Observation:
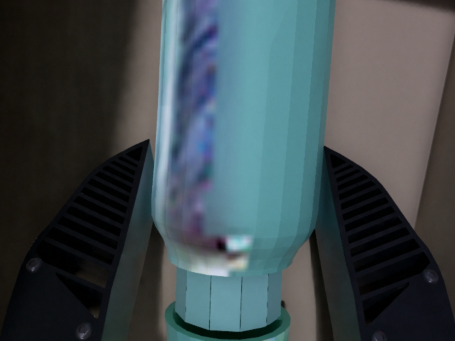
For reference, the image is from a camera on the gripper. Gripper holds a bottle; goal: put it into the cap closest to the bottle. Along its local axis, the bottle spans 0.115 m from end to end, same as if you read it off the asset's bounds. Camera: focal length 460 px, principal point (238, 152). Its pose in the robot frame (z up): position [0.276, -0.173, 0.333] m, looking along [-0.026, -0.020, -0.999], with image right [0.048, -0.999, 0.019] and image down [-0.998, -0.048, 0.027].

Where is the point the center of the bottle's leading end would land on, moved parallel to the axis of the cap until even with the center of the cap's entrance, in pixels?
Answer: (228, 311)
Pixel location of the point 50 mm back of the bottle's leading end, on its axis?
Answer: (234, 155)
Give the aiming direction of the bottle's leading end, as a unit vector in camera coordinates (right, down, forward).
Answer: [-0.04, 1.00, 0.06]
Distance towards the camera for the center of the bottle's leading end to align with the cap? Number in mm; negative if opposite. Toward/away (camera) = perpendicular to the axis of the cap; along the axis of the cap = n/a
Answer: 2
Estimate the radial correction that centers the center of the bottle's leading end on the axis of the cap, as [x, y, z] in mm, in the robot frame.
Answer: [0.0, 0.1, 1.5]
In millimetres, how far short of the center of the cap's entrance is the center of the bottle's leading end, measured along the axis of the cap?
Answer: 1 mm
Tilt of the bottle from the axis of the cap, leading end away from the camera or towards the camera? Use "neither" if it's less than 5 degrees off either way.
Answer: neither
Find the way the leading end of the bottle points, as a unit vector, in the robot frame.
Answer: [-1.00, -0.01, -0.03]
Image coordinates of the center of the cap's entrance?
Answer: (227, 313)
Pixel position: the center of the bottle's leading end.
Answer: (228, 308)
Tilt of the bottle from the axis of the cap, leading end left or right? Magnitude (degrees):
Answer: Right, 1 degree
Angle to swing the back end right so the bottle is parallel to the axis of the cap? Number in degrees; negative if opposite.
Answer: 1
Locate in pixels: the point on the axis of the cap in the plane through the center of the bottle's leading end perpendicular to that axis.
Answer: (227, 310)
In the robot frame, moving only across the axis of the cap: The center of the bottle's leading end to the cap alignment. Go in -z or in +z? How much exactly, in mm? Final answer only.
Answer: +z, 2 mm
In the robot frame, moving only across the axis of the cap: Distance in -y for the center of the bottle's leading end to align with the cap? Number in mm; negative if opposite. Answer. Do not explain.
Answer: 0
